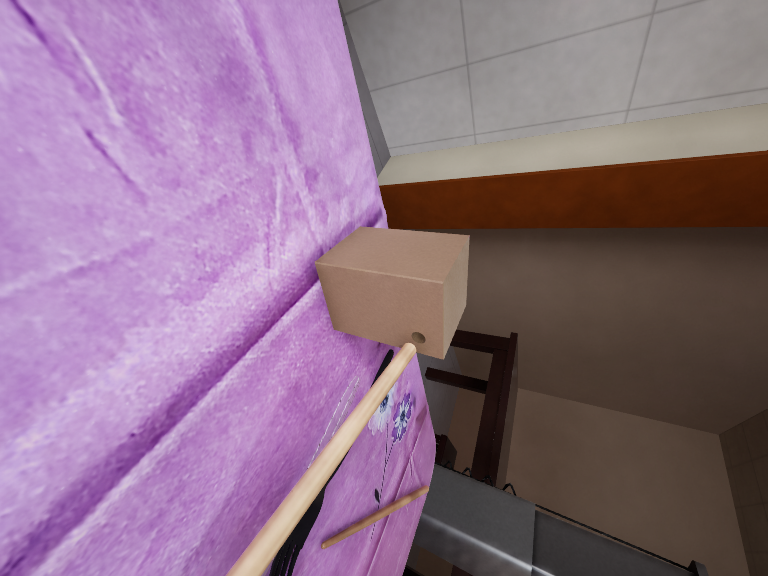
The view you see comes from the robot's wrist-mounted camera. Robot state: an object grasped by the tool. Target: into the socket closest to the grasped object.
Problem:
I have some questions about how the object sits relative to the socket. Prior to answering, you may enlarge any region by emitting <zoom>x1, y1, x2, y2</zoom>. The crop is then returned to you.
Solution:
<zoom>360, 320, 460, 420</zoom>
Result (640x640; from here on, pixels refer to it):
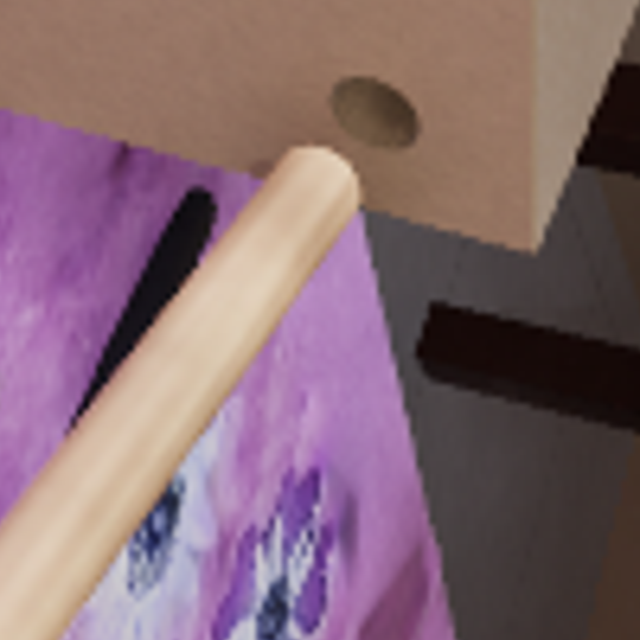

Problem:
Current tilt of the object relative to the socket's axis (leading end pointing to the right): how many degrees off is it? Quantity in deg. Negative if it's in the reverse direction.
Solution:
5

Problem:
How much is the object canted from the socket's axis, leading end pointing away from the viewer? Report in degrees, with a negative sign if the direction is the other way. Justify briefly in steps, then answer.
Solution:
If it were straight, the object would be seen about 51° from end-on
It's seen about 44° from end-on
Its rear end leans 51 - 44 = 7° toward the viewer, so its leading end points away from the viewer
=> 7

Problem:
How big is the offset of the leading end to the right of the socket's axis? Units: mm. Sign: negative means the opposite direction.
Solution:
-1.1

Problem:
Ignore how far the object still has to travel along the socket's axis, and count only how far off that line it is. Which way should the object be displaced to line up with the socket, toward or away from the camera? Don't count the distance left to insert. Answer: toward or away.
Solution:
toward

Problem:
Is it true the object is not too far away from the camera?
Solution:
No

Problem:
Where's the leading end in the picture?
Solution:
(323, 179)

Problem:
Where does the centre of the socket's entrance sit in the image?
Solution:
(374, 114)

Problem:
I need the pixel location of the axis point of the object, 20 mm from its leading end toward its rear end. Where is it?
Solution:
(217, 324)

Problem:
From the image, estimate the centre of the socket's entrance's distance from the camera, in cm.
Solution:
16.3 cm

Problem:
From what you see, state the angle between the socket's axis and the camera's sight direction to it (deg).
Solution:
49 degrees

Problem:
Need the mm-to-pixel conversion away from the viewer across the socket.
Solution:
7.7

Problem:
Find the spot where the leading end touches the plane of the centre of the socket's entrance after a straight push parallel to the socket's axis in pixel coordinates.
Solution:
(341, 146)

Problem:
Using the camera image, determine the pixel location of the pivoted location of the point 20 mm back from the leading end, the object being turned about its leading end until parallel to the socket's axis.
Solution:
(227, 355)

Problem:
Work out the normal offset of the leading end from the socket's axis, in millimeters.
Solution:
6.0 mm
